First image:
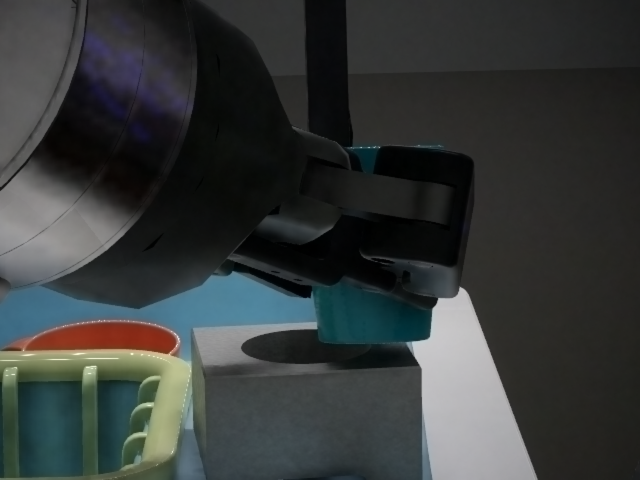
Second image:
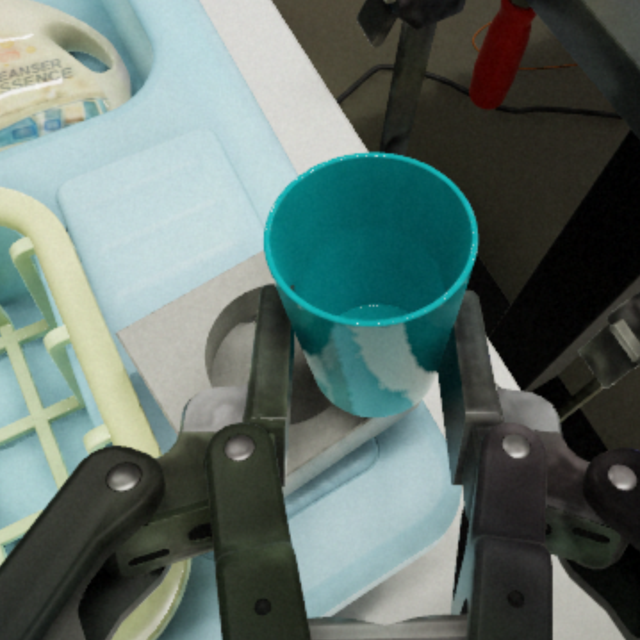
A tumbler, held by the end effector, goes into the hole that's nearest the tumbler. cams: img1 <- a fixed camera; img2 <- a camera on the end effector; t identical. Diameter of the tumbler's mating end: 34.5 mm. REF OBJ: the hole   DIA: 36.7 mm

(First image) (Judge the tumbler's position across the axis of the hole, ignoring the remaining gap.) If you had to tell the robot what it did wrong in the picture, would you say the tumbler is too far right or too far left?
I'd say it's too far right.
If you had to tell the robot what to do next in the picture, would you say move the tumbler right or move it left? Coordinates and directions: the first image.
I'd say move it left.
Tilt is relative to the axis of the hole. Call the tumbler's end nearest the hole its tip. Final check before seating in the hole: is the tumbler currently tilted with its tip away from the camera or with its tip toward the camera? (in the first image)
It is tilted with its tip 12° toward the camera.
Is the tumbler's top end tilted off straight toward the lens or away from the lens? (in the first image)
Away from the lens, 12 degrees.
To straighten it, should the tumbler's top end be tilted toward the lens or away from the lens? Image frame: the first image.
Toward the lens, 12 degrees.
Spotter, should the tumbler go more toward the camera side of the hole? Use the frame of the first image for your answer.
No
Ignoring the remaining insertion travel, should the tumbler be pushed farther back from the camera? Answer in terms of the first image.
Yes.
